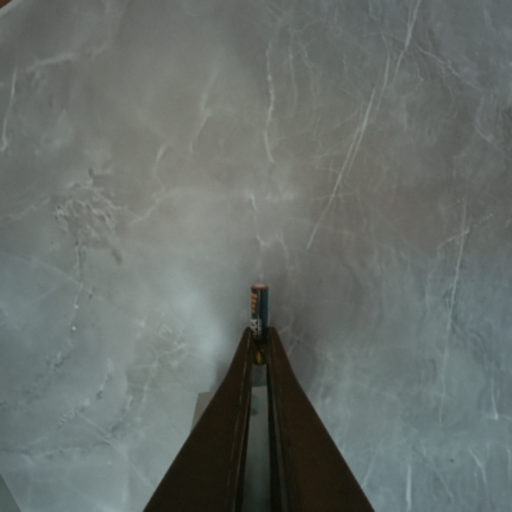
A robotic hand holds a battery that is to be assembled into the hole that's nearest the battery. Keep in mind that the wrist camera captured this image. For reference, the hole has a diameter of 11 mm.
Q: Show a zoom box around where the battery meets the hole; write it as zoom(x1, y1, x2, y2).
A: zoom(170, 310, 310, 450)
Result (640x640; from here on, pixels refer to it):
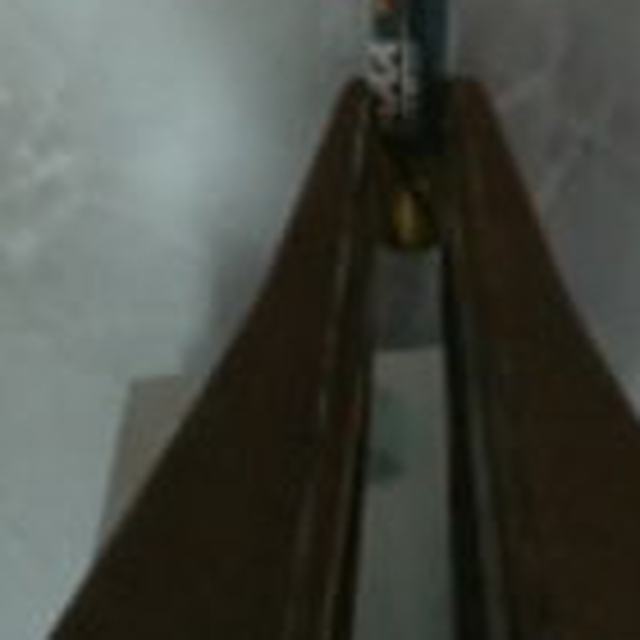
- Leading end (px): (410, 232)
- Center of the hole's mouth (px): (371, 431)
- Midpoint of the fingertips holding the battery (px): (411, 121)
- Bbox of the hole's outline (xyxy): [328, 384, 413, 483]
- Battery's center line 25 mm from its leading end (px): (410, 44)
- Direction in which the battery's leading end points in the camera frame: [0.00, 0.99, 0.13]
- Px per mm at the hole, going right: 7.8
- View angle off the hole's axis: 31°
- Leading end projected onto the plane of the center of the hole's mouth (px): (405, 385)
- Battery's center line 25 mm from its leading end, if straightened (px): (414, 65)
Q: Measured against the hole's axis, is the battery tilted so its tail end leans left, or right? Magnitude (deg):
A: Left, 1°
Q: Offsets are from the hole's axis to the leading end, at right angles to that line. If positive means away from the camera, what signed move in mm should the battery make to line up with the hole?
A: -5 mm
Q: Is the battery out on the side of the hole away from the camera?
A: Yes
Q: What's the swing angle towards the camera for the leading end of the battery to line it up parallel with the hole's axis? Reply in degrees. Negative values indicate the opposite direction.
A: -9
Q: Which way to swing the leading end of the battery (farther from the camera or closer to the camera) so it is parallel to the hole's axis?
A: Farther
